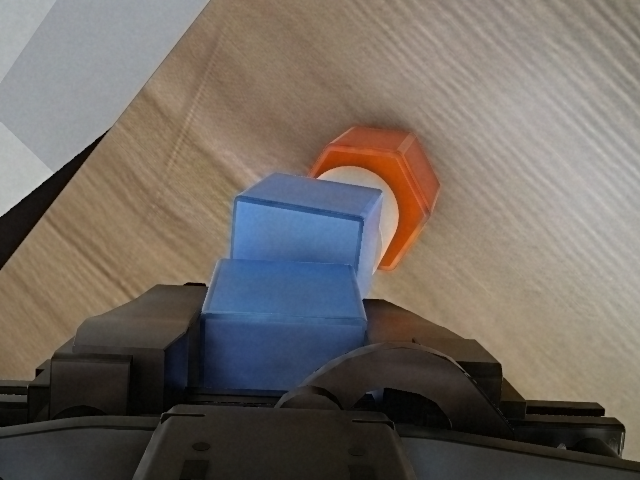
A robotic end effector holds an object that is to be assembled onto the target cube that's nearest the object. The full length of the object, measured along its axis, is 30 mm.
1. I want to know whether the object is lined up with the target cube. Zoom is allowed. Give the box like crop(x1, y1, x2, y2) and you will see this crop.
crop(120, 110, 470, 460)
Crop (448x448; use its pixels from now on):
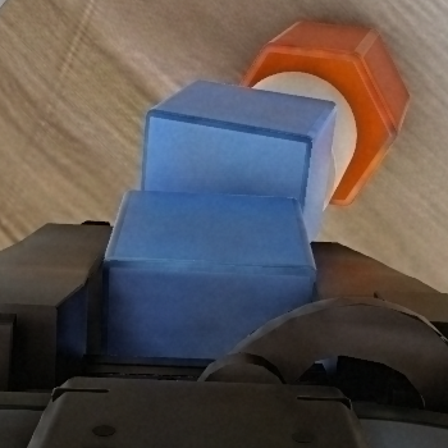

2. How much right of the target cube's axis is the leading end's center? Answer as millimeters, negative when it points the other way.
-0.3

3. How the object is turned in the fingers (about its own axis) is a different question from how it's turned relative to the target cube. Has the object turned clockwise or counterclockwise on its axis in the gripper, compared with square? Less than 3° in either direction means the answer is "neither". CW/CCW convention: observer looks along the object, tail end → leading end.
neither

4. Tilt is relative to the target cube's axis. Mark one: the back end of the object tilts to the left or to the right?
right

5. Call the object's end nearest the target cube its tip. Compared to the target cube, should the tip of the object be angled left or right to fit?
Right.

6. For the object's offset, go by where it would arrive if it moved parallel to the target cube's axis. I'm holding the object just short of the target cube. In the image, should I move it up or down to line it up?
up

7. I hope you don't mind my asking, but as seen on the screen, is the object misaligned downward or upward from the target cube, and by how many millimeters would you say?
Downward, 10.5 mm

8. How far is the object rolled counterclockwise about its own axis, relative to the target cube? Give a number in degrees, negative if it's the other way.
2.6

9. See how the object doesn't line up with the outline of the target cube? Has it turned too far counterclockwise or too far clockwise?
counterclockwise

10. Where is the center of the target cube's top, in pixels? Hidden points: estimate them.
x=219, y=201

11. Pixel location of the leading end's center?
x=207, y=273

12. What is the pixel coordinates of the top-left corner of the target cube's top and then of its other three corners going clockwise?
x=143, y=108, x=315, y=137, x=294, y=291, x=132, y=259

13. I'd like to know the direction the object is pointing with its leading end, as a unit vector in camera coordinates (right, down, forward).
[-0.04, -0.29, 0.96]

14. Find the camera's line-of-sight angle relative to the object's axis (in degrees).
23.6°

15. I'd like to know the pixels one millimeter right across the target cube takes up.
5.6

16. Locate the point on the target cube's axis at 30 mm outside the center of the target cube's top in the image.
x=164, y=267

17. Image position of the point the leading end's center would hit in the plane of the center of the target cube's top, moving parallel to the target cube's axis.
x=218, y=257
